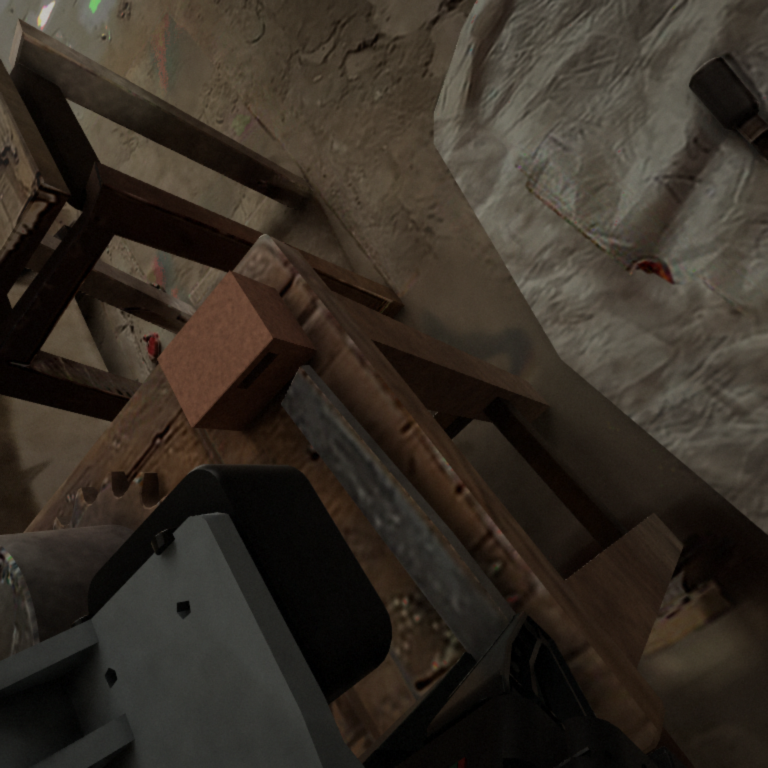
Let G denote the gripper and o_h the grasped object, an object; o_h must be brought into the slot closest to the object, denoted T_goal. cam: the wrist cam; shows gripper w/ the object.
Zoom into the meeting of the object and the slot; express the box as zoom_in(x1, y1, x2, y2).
zoom_in(120, 250, 450, 580)
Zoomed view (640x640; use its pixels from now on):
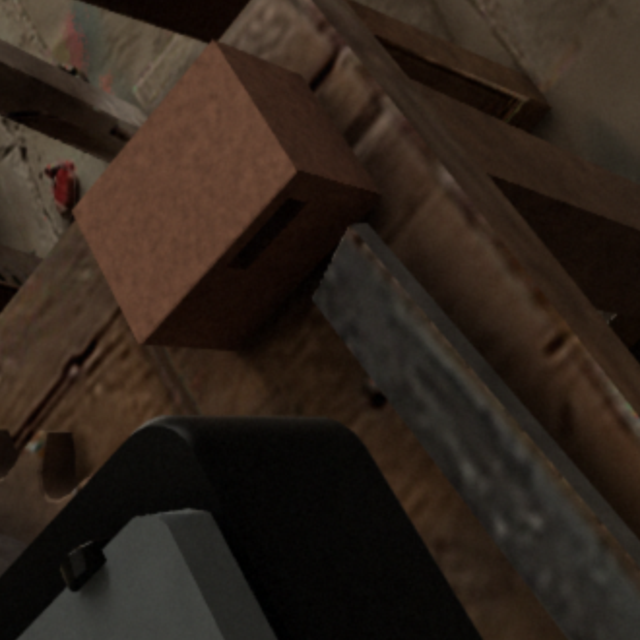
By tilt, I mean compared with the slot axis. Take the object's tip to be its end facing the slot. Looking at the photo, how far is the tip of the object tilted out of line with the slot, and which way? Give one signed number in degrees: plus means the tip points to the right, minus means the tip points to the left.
-6°
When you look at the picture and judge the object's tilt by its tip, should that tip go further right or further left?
The tip should go further right.
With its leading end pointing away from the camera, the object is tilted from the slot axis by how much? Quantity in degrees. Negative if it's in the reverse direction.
-1
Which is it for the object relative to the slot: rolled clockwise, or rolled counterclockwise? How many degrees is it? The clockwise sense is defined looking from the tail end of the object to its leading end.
Counterclockwise, 14 degrees
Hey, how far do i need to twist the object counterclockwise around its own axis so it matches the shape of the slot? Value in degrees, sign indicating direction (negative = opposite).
-14
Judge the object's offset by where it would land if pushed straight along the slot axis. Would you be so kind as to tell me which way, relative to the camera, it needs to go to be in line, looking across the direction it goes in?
Away from the camera
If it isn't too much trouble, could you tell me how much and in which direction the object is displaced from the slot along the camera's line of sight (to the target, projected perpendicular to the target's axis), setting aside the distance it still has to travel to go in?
1.4 mm toward the camera
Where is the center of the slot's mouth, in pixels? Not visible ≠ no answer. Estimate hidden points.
[266, 234]
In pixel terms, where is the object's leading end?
[337, 257]
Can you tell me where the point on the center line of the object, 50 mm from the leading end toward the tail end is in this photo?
[481, 440]
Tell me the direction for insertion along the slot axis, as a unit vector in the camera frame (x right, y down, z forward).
[-0.53, -0.74, 0.42]
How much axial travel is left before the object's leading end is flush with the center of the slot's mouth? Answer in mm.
14.5 mm
